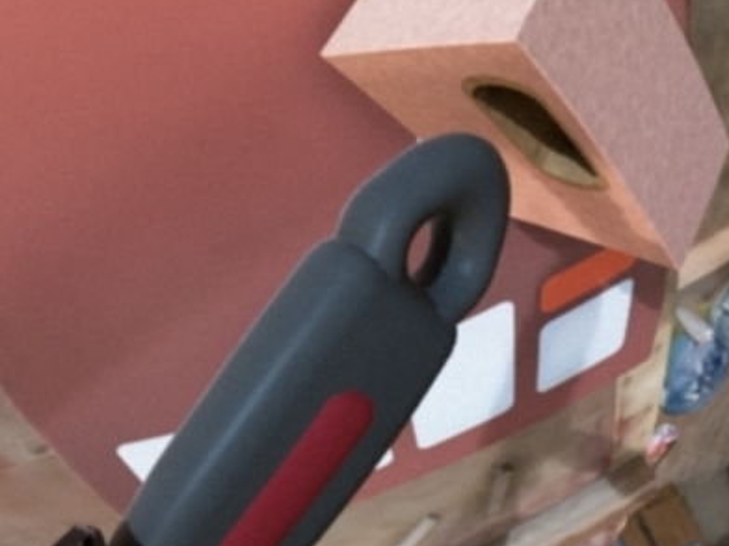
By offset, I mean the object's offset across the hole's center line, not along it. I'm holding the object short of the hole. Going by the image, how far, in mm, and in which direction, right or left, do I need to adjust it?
7.2 mm, right
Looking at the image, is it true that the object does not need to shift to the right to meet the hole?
No
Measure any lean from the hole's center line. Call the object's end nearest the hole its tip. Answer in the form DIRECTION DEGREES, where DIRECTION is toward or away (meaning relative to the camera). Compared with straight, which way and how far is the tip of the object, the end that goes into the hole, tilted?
away 5.1
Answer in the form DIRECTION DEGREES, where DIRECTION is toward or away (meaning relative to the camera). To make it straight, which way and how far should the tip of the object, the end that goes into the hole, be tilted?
toward 5.1
